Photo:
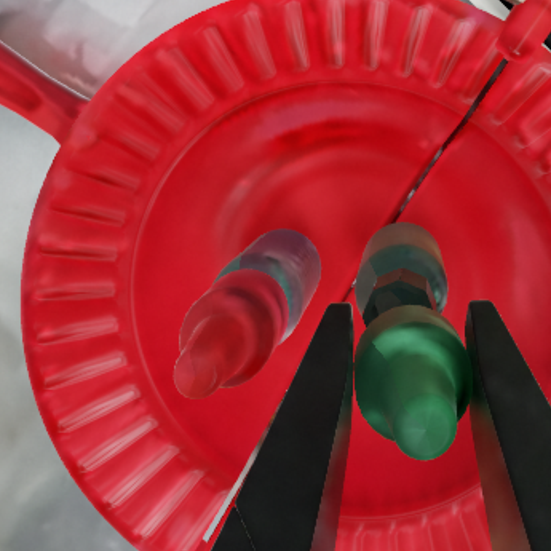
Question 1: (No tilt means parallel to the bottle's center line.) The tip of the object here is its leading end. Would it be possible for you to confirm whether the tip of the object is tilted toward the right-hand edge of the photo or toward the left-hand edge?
It is tilted toward the left-hand edge.

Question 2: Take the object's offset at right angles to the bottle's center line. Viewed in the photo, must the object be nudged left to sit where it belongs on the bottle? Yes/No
Yes

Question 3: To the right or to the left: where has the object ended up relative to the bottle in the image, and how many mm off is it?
To the right, 3 mm

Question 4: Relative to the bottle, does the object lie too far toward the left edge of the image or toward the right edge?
It lies too far toward the right edge.

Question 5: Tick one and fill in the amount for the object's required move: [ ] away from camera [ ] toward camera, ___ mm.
Toward camera, 1 mm

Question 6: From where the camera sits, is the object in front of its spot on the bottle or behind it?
behind

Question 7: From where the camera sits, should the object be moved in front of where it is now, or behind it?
in front

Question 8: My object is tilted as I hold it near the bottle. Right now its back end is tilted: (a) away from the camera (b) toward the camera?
b

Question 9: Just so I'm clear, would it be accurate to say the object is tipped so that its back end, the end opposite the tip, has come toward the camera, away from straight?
Yes
